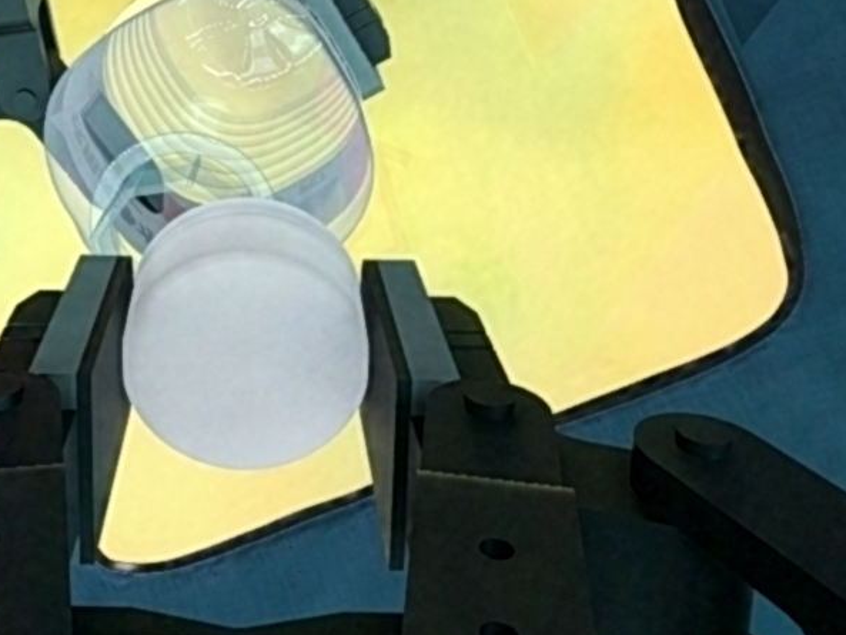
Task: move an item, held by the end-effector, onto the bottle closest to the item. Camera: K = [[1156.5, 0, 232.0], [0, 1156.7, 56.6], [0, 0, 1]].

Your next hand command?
Tilt the item's rear end 5 degrees left and 5 degrees toward the camera, pivoting on its leading end. Move the item 12 mm left and 4 mm away from the camera. Then slide it straight on.
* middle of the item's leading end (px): (246, 301)
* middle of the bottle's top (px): (172, 259)
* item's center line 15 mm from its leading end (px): (245, 360)
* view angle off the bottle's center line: 23 degrees
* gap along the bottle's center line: 16 mm
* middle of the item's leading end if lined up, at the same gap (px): (157, 303)
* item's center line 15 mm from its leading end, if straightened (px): (237, 349)
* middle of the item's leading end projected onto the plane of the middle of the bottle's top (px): (254, 257)
